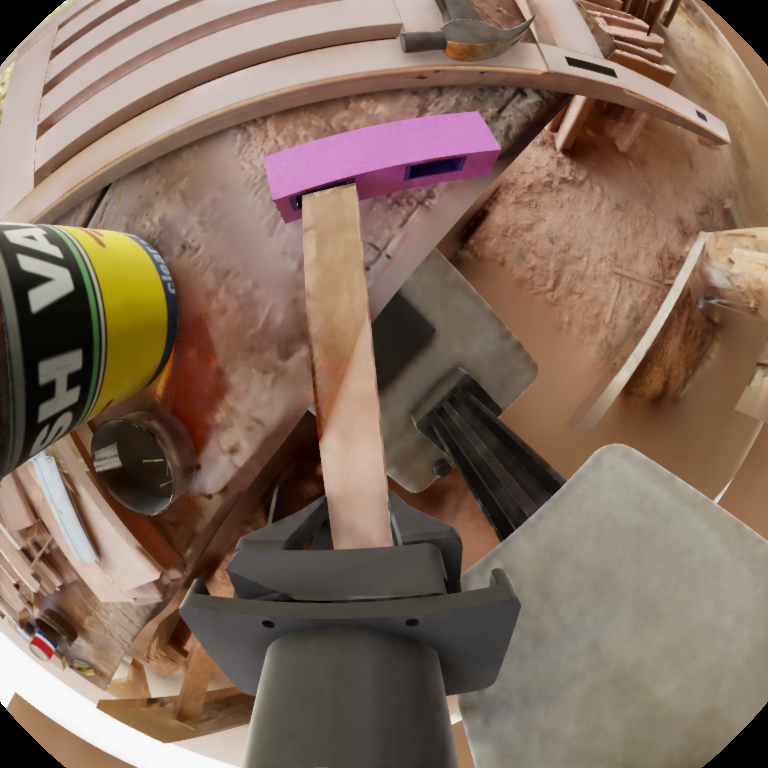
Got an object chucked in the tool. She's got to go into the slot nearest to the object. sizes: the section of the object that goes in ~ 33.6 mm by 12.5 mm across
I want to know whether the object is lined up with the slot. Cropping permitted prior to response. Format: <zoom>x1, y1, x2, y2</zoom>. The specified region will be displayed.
<zoom>250, 130, 490, 370</zoom>
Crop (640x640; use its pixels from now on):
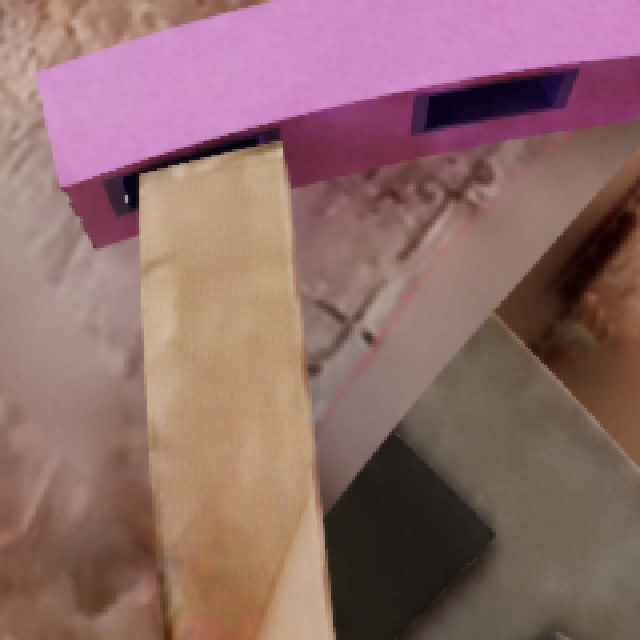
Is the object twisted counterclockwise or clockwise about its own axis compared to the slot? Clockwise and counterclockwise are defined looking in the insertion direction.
counterclockwise
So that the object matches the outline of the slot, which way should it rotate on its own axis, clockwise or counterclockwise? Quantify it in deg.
clockwise, 6°
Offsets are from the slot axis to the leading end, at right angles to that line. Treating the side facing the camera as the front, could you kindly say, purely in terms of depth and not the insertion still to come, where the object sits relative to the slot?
In front of it
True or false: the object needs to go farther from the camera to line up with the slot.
True
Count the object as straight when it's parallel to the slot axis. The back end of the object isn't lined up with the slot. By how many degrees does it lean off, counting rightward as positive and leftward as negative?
-11°
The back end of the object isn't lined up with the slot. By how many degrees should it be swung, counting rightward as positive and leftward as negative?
+11°
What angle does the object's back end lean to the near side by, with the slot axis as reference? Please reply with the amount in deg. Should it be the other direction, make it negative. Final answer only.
+1
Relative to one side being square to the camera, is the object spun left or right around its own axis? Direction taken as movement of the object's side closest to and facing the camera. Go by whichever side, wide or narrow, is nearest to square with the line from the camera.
left
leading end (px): [213, 168]
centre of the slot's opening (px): [194, 172]
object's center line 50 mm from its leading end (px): [228, 358]
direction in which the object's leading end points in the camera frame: [-0.11, -0.99, 0.05]
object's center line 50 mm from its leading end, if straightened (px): [270, 349]
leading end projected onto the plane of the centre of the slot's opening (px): [210, 158]
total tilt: 11°
